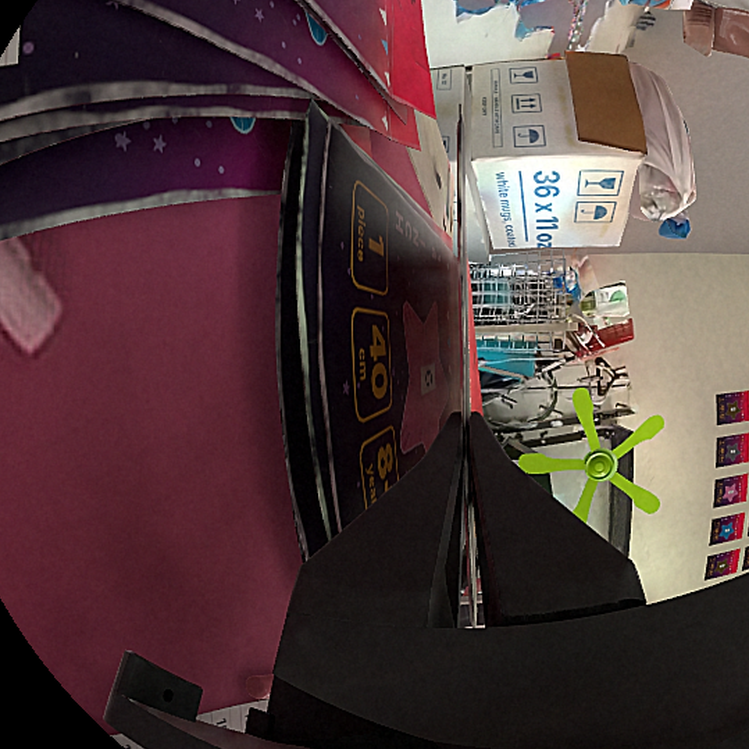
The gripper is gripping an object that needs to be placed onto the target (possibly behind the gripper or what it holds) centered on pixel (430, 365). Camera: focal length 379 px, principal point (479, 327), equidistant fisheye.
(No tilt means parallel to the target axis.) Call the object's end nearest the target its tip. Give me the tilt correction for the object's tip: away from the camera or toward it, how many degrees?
Away from the camera, 8°
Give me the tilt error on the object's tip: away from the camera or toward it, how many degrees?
Toward the camera, 8°
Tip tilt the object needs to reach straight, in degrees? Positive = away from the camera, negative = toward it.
+8°
